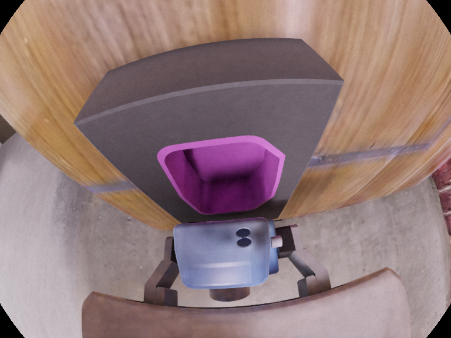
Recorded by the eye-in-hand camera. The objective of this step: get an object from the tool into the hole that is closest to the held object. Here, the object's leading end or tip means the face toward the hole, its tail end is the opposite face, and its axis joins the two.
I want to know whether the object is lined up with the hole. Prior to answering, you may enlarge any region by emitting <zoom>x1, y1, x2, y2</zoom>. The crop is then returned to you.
<zoom>110, 70, 370, 330</zoom>
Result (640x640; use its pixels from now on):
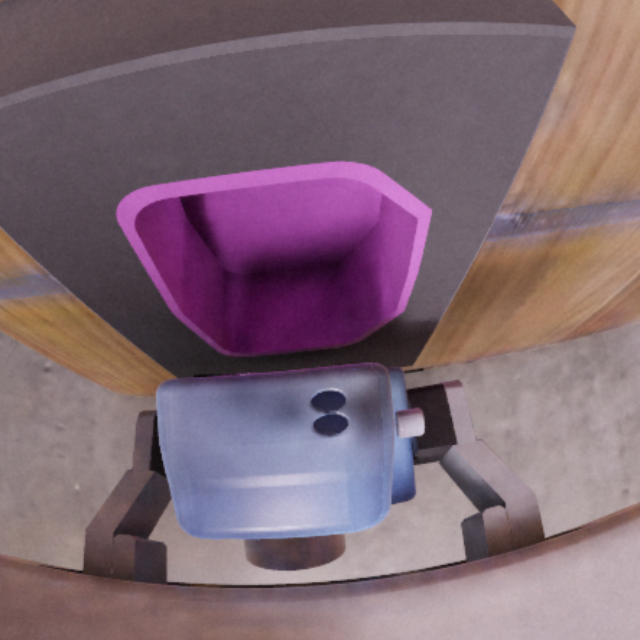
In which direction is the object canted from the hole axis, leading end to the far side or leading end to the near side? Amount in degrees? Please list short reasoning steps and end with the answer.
If it were straight, the object would be seen about 76° from end-on
It's seen about 88° from end-on
Its tail end leans 88 - 76 = 12° to the far side, so its leading end points to the near side
Answer: Near side, 12°
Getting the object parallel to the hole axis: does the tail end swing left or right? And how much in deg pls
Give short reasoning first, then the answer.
Leading end at (295, 373)
50 mm back along its center line: (312, 554)
If it were straight, that would be at (311, 565)
The difference has a component of 1.8 px right
At about 4.02 px/mm, that's 1.8 / 4.02 = 0.4 mm
Its tail end leans asin(0.4 / 50) = 0° that way
Answer: 0°
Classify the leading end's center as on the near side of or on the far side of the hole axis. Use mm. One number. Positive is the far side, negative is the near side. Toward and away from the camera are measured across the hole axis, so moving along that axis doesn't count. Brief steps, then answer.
Leading end at (295, 373), hole at (290, 295)
Gap along the axis ≈ 15.1 mm
Pushed straight in, it lands at (291, 319)
Its miss has a component of 24.0 px to the far side
Scale that way ≈ 1.5 px/mm
Offset = 24.0 / 1.5 = 16.0 mm
Answer: +16.0
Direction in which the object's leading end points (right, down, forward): [-0.09, -0.94, 0.32]
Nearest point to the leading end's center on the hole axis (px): (295, 356)
